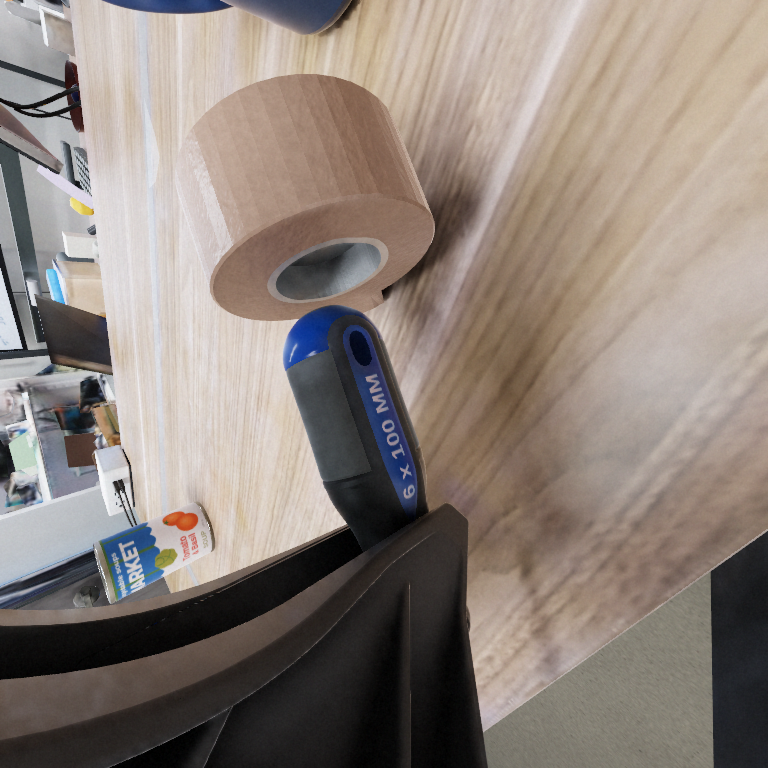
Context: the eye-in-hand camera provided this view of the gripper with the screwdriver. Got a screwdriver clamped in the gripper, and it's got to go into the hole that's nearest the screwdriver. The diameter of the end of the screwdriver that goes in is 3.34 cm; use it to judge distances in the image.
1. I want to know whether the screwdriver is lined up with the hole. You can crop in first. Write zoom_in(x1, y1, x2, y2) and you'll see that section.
zoom_in(20, 140, 480, 600)
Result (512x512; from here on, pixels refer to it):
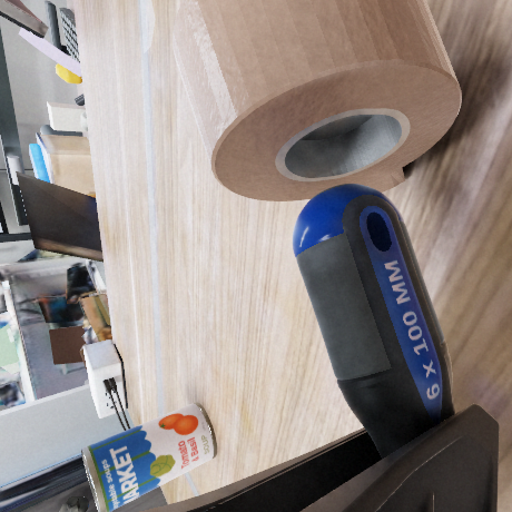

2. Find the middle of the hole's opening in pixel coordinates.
x=345, y=149

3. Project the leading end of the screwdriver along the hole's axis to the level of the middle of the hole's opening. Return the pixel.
x=325, y=165

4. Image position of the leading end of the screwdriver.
x=334, y=191

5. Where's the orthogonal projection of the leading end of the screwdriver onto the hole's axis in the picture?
x=355, y=176

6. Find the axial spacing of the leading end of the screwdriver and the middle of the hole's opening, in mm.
8.5 mm

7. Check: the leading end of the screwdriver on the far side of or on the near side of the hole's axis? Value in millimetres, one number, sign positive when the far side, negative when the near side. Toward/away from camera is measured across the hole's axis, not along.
+6.3

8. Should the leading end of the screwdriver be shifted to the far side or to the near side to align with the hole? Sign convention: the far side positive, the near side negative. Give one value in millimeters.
-6.3

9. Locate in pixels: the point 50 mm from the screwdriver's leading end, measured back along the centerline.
x=389, y=350

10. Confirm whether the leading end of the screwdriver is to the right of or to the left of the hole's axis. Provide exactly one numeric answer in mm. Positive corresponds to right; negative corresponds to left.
-7.1

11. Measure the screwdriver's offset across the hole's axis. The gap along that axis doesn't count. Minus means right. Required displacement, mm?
-7.1 mm

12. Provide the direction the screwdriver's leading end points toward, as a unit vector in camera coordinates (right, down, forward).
[-0.33, -0.94, 0.05]

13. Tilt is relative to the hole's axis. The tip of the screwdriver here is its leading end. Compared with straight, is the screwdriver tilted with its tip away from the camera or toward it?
It's tilted with its tip toward the camera.

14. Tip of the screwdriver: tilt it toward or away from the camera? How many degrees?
Away, 2°

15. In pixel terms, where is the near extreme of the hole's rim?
x=337, y=119

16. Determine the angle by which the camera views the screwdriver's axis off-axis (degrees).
73°

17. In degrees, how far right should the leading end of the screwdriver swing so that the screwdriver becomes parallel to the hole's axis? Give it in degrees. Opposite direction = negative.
-1

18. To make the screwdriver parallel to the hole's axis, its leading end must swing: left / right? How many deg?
left, 1°
